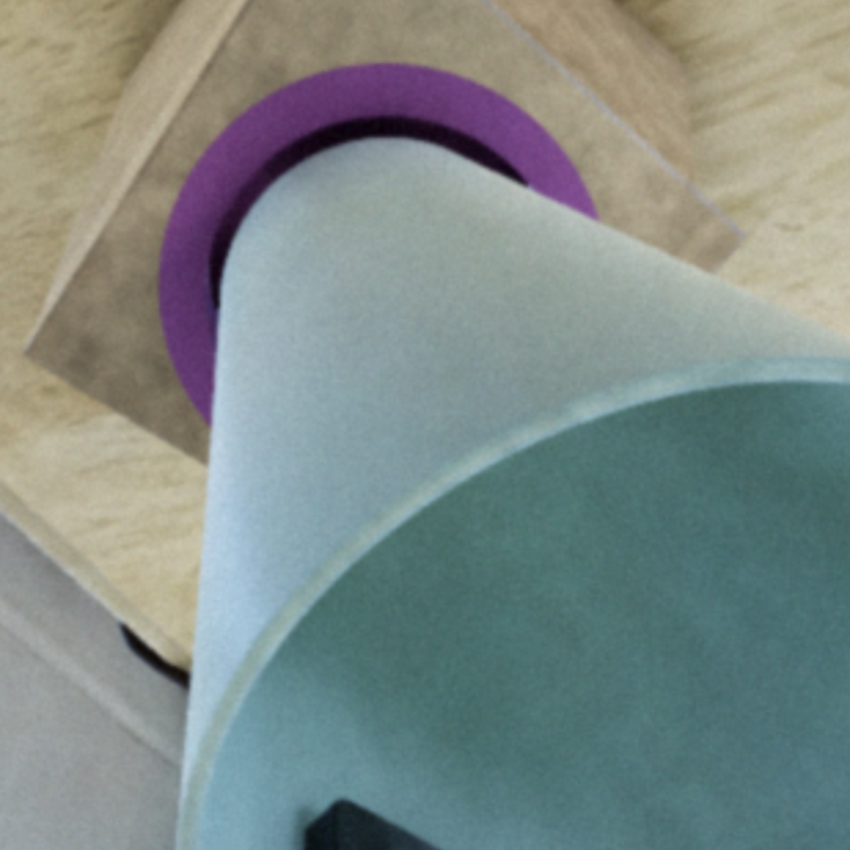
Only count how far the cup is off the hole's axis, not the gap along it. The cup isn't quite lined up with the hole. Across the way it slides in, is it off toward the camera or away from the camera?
toward

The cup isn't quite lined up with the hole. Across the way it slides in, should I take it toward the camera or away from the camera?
away

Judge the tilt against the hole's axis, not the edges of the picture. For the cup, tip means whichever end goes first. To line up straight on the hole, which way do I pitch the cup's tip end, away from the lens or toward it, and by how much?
Away from the lens, 3.2°

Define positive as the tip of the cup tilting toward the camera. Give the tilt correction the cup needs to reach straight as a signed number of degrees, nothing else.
-3.2

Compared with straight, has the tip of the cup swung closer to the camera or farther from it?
closer

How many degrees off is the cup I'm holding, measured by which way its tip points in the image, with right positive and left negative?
-6.8°

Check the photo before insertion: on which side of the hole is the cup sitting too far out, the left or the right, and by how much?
The left, 1.1 mm

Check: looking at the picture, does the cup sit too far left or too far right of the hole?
Too far left
